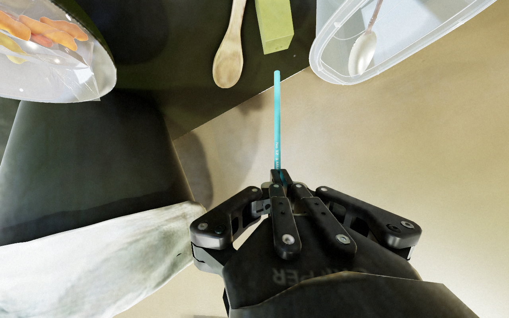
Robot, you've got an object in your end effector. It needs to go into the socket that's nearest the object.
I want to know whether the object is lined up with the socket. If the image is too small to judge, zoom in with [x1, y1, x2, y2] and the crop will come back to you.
[210, 20, 310, 120]
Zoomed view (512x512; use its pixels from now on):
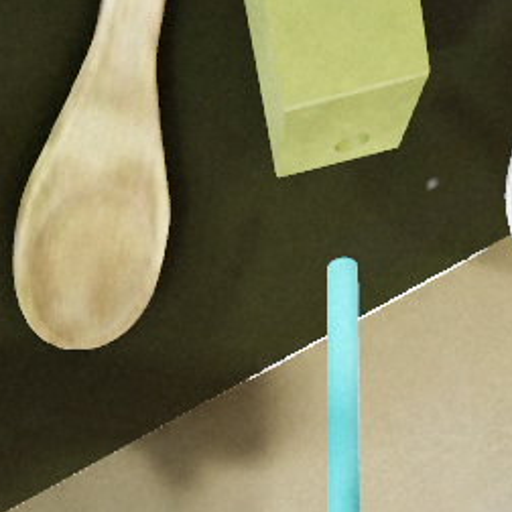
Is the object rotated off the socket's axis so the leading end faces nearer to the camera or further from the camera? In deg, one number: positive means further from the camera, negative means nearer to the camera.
22
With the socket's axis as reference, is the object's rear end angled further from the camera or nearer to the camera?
Nearer
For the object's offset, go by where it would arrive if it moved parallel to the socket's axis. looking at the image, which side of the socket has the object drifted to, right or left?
left
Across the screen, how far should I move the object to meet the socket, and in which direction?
7 mm to the right
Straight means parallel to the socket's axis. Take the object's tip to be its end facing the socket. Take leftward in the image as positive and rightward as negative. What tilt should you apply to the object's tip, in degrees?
8°
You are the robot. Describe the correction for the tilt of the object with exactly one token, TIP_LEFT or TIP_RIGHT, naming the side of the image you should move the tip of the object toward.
TIP_LEFT
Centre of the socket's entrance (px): [352, 143]
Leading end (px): [342, 265]
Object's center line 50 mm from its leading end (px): [343, 467]
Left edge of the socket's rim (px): [335, 148]
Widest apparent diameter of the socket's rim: 36 px
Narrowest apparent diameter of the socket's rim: 14 px
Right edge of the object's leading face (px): [357, 262]
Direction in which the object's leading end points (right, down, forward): [0.01, -0.99, 0.11]
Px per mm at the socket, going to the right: 4.6
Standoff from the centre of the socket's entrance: 24 mm
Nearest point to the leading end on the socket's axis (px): [370, 257]
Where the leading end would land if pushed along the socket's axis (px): [323, 151]
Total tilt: 23 degrees
